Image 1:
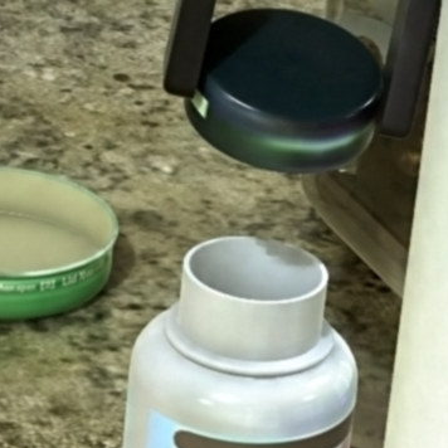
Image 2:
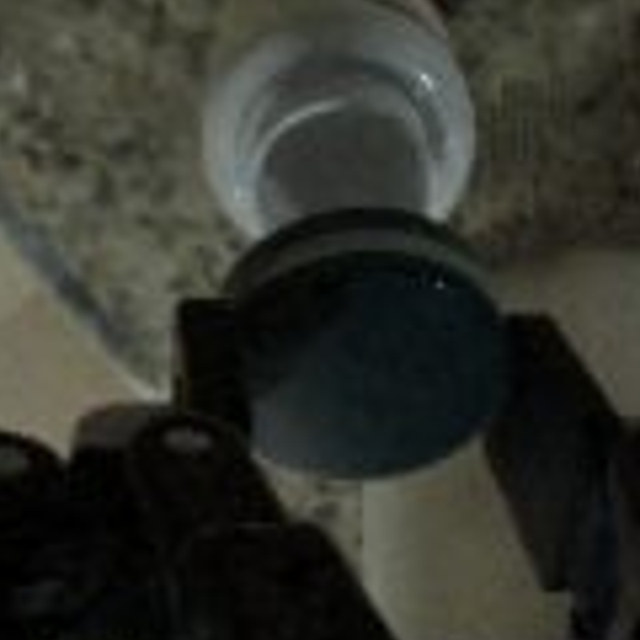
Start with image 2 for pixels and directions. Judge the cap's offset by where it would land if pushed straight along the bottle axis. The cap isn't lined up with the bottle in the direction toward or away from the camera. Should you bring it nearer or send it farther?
Nearer
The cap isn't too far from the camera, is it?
Yes, it is.
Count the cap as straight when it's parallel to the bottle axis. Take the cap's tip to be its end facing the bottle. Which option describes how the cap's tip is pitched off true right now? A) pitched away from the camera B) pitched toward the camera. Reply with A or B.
B
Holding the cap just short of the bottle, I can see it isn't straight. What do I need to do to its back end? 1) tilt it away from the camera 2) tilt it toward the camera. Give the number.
2
